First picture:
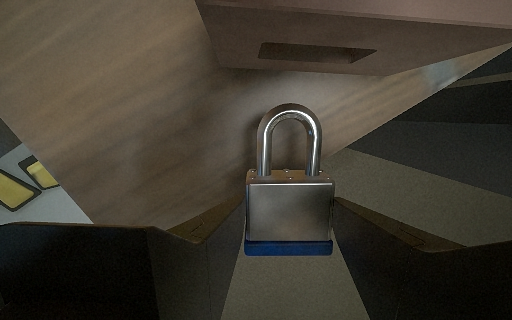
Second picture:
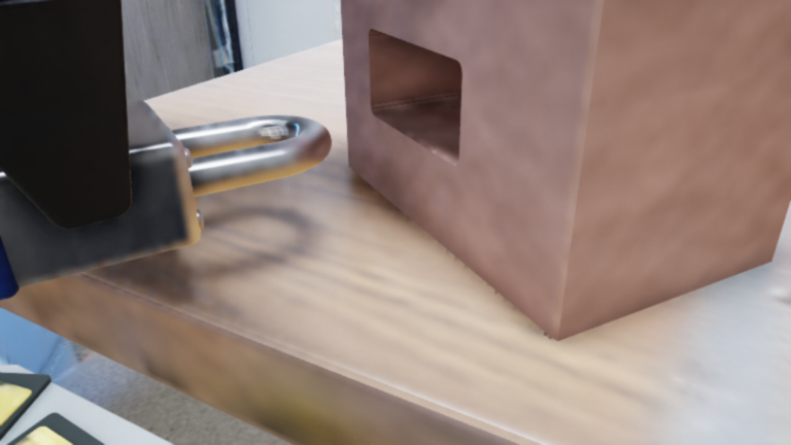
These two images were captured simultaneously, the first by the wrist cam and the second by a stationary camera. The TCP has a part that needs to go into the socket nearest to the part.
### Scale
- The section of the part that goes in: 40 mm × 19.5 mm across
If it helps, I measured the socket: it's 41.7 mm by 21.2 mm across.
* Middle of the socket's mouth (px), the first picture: (312, 54)
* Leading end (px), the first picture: (290, 102)
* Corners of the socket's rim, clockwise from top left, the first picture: (261, 41), (380, 49), (349, 64), (257, 58)
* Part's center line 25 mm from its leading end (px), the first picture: (288, 157)
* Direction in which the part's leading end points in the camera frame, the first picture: [0.00, -0.98, -0.21]
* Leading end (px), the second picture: (326, 133)
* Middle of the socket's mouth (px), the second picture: (409, 91)
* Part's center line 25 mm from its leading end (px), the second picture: (213, 155)
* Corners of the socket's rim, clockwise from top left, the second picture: (368, 27), (462, 62), (458, 168), (370, 113)
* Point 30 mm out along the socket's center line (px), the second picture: (277, 112)
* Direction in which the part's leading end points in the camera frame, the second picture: [0.87, -0.24, 0.43]
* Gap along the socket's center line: 18.1 mm
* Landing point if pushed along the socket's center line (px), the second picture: (398, 121)
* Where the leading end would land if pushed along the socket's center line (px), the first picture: (293, 59)
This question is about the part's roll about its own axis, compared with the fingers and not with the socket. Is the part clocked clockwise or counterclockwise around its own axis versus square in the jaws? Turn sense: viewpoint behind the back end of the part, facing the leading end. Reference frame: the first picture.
Clockwise
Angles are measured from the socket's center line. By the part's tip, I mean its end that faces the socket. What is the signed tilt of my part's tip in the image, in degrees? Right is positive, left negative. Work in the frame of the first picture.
-2.0°
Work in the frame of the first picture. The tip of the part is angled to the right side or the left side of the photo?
It is angled to the left side.
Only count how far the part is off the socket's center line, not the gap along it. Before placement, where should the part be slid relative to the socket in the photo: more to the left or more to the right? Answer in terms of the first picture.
It should be slid more to the right.
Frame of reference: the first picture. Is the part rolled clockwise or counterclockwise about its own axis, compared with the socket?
Counterclockwise
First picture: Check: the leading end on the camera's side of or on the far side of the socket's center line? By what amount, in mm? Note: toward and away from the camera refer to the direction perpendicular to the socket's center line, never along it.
6.5 mm to the far side
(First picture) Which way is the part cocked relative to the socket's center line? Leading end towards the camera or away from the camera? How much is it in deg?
0.8° towards
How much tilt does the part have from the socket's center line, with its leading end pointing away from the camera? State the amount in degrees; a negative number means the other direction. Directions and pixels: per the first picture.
-0.8
